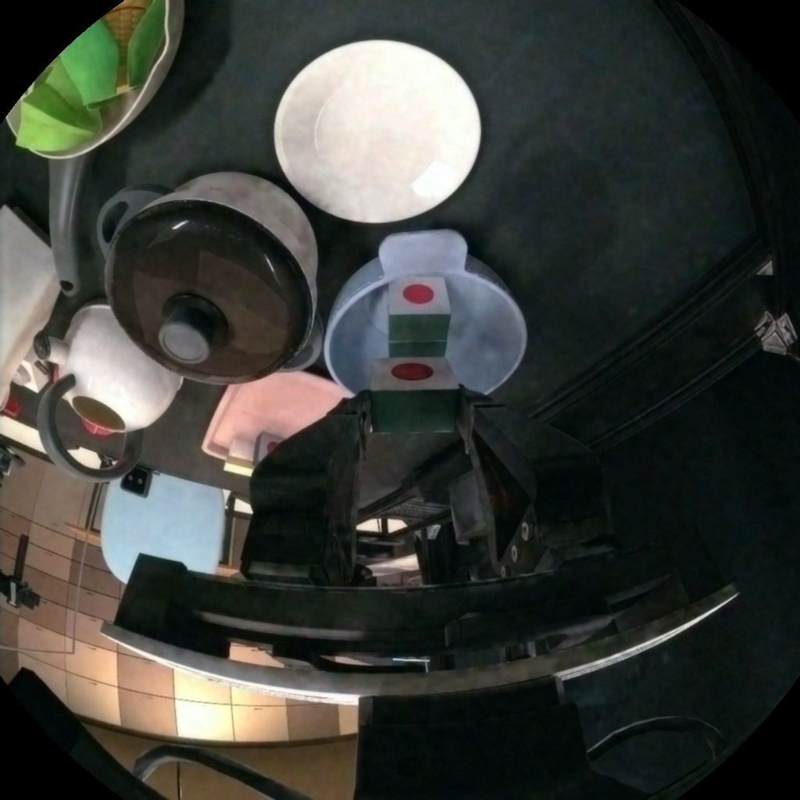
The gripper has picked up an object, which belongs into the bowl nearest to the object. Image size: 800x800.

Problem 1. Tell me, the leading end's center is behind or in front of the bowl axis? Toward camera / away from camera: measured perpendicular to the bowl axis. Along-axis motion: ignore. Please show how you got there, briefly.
Leading end at (409, 376), bowl at (428, 357)
Gap along the axis ≈ 23.4 mm
Pushed straight in, it lands at (406, 342)
Its miss has a component of 17.3 px toward the viewer
Scale that way ≈ 1.21 px/mm
Offset = 17.3 / 1.21 = 14.3 mm
So: In front

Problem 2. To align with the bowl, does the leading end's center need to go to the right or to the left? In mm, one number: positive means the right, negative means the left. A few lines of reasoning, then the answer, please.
Leading end at (409, 376), bowl at (428, 357)
Gap along the axis ≈ 23.4 mm
Pushed straight in, it lands at (406, 342)
Its miss has a component of 20.0 px to the left
Scale that way ≈ 1.79 px/mm
Offset = 20.0 / 1.79 = 11.2 mm
So: 11.2

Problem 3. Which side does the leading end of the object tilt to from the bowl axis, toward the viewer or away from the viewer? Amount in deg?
Away, 27°

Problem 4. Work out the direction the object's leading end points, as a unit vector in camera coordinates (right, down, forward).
[-0.03, -0.47, 0.88]
